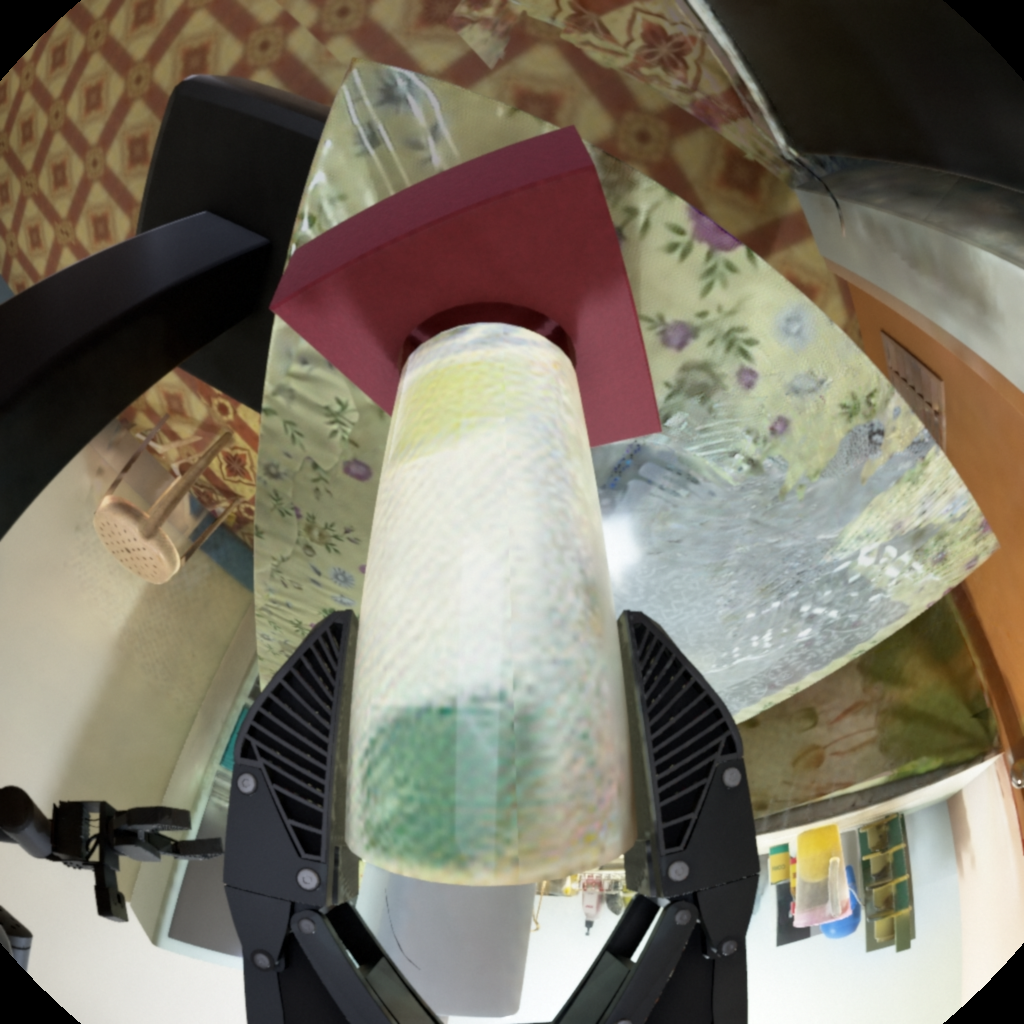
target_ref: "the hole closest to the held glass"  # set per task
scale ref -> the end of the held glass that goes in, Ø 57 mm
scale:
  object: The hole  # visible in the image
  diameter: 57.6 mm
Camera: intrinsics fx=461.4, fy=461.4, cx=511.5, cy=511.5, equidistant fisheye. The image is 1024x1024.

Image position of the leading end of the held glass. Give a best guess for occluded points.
[488, 381]
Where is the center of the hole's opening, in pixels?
[487, 369]
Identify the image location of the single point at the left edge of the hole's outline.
[398, 374]
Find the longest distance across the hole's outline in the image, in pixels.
178
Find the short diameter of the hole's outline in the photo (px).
117
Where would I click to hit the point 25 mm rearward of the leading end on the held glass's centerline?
[487, 447]
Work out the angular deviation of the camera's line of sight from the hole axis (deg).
49
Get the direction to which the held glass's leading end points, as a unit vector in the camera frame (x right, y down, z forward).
[-0.02, -0.91, 0.41]
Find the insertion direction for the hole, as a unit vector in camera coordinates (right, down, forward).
[-0.05, -0.92, 0.39]
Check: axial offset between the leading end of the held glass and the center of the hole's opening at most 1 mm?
no
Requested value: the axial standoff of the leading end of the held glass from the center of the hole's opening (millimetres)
5
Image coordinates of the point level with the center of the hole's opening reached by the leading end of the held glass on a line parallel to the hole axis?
[488, 371]
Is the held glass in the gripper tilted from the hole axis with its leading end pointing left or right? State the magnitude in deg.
2 degrees right
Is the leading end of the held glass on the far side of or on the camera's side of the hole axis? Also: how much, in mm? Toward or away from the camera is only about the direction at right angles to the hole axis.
1 mm to the far side
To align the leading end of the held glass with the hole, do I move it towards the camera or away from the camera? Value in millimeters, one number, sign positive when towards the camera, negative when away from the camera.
1
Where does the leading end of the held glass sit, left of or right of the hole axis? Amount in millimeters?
0 mm
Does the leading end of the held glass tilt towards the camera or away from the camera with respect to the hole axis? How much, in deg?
1 degree away
